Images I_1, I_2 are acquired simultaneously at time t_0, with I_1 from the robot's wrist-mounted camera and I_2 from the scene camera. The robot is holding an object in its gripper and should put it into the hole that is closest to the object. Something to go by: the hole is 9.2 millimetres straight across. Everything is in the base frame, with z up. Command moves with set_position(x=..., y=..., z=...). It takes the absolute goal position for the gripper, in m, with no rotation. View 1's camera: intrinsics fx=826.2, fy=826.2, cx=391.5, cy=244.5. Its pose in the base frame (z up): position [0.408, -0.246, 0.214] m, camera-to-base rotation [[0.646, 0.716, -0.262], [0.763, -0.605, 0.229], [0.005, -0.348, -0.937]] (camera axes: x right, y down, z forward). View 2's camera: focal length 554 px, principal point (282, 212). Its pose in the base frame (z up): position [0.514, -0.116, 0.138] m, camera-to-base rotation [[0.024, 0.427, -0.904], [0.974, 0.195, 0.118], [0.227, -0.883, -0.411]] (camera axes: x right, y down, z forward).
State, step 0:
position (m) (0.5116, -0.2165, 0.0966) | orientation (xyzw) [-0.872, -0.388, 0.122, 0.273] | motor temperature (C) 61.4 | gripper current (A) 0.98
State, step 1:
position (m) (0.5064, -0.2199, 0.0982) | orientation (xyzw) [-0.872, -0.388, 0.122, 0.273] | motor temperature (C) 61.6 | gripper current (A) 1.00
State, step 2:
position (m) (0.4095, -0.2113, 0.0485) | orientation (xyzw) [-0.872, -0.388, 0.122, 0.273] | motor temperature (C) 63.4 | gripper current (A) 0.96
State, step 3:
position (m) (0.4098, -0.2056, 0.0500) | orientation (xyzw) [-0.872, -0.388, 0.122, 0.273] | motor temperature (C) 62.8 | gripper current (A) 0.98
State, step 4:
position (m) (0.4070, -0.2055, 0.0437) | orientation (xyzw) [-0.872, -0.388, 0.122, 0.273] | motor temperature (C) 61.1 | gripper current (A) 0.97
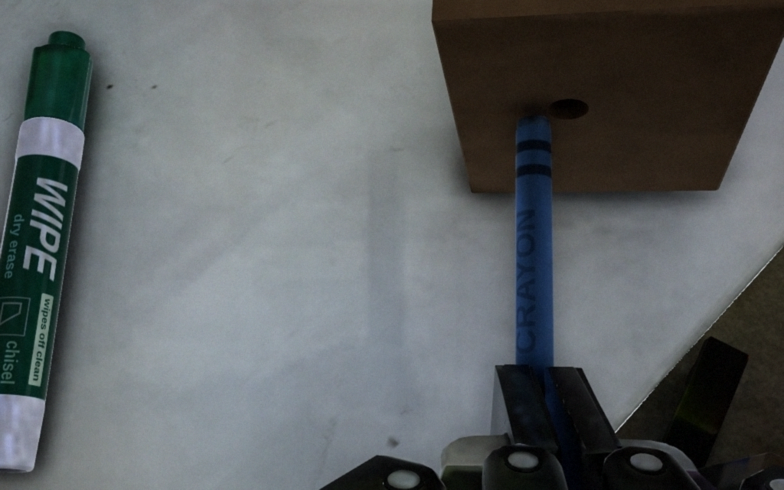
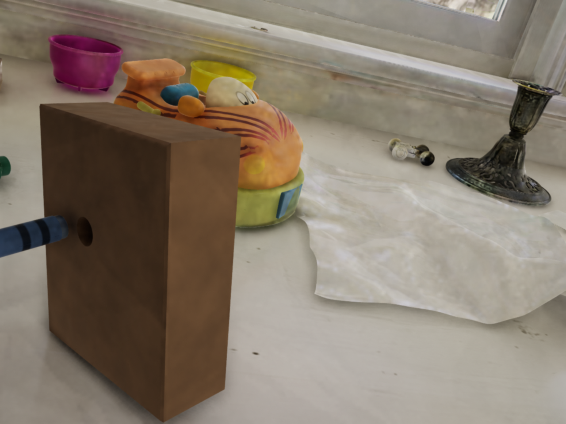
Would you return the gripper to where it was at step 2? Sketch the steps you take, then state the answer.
Now at (0.4070, -0.2055, 0.0437)
Move by (0.0025, -0.0058, 0.0048)
x: 0.4070 + 0.0025 = 0.4095
y: -0.2055 - 0.0058 = -0.2113
z: 0.0437 + 0.0048 = 0.0485
So: set_position(x=0.4095, y=-0.2113, z=0.0485)
